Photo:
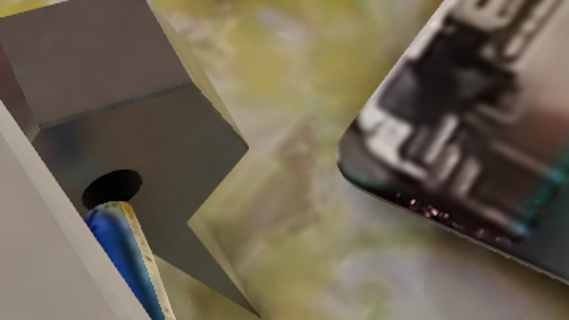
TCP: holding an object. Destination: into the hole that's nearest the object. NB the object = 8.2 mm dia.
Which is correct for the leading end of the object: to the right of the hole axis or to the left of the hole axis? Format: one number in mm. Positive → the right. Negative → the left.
-2.4
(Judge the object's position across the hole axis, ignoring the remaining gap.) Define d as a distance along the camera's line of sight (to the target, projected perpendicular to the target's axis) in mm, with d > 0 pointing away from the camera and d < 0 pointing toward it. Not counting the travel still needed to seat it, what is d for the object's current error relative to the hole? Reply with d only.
-2.2
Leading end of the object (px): (107, 217)
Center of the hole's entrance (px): (112, 190)
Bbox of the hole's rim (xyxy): [81, 169, 142, 211]
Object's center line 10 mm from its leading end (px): (128, 272)
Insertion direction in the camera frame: [-0.33, -0.72, 0.61]
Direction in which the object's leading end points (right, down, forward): [-0.27, -0.74, 0.61]
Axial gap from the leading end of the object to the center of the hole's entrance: 5.2 mm
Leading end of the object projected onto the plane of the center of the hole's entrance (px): (94, 190)
